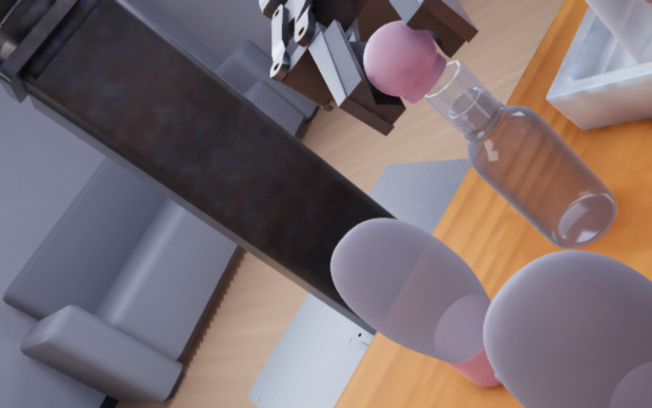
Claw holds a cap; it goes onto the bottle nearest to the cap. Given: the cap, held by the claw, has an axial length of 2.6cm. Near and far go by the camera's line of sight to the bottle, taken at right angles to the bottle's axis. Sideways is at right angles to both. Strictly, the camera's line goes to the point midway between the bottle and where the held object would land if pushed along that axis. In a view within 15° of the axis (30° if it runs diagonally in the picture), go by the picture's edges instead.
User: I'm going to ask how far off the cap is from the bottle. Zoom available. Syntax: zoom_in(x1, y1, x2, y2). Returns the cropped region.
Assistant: zoom_in(310, 0, 480, 170)
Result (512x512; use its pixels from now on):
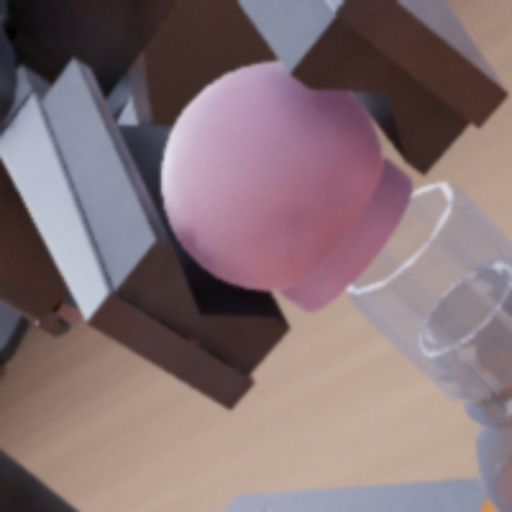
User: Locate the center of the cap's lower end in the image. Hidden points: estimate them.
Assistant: x=357, y=245
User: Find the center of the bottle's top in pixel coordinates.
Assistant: x=397, y=238
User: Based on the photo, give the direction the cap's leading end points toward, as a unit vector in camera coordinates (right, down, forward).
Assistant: [0.80, 0.54, 0.25]
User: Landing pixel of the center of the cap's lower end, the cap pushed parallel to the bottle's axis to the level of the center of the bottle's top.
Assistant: x=384, y=272
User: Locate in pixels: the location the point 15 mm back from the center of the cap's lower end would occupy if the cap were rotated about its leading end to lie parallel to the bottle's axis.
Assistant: x=269, y=160
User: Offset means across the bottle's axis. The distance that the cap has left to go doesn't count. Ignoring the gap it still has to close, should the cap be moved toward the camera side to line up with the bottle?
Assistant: No
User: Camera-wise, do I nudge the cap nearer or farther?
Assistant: farther
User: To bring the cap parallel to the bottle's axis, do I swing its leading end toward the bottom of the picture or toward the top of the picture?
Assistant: Down
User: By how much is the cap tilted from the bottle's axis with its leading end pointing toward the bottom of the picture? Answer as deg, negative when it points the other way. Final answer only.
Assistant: -6
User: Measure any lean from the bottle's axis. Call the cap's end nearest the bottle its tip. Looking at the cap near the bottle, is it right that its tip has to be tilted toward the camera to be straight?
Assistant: No
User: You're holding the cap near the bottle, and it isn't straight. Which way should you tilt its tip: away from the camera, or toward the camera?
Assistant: away
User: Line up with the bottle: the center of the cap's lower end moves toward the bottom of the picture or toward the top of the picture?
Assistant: Up
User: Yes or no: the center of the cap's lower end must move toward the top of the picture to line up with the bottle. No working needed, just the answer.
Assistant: Yes
